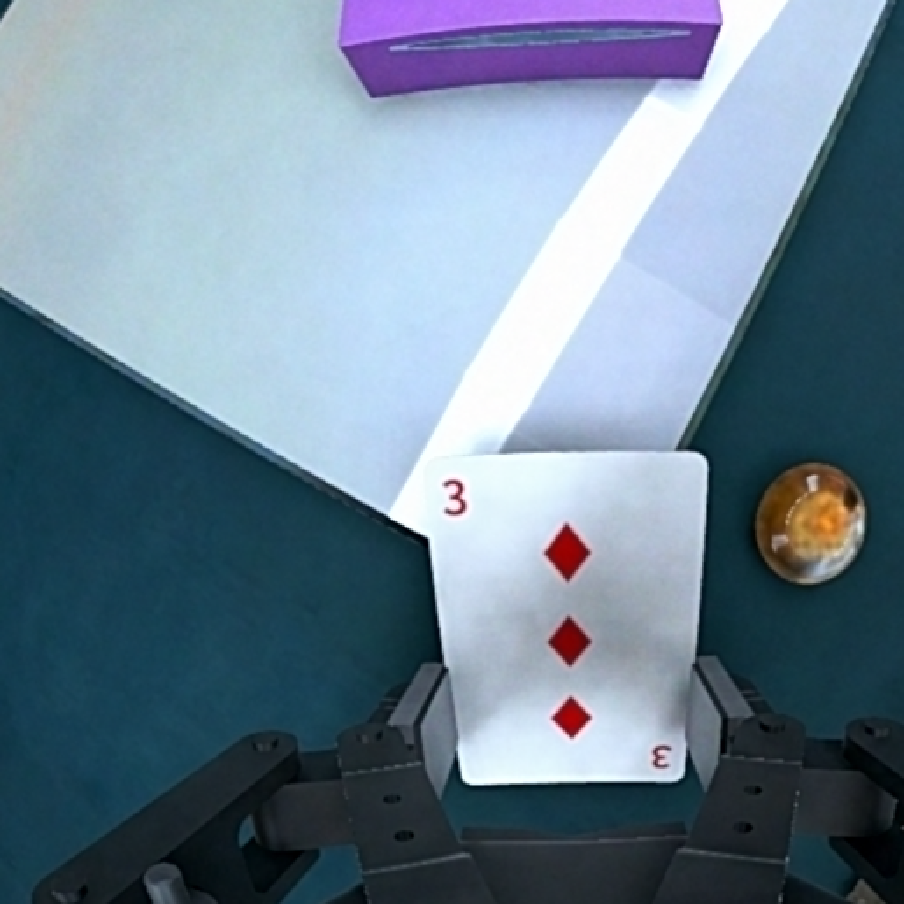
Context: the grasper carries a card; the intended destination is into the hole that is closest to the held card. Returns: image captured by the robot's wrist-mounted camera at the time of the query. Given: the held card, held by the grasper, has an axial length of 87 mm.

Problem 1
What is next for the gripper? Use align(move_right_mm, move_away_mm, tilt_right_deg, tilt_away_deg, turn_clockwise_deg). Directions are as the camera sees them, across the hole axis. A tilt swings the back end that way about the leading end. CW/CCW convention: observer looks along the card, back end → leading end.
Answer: align(-2.1, 1.5, 1, -14, 0)

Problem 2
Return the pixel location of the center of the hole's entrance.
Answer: (539, 37)

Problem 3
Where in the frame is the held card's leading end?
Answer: (564, 453)

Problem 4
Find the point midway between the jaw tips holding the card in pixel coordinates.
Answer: (570, 704)

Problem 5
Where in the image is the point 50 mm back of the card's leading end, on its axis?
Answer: (569, 666)

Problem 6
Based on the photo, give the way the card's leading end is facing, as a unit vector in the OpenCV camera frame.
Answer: [-0.02, -0.94, -0.34]

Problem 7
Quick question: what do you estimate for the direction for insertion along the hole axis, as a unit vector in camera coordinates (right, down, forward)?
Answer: [-0.04, -0.99, -0.11]

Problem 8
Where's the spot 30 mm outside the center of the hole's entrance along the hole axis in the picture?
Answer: (542, 149)

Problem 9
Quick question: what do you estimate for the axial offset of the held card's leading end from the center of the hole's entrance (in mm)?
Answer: 94.5 mm

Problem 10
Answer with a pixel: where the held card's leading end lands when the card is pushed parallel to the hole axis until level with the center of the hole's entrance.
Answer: (548, 33)

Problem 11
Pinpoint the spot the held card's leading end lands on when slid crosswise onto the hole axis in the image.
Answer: (553, 453)

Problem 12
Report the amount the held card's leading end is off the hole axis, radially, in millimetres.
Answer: 2.6 mm
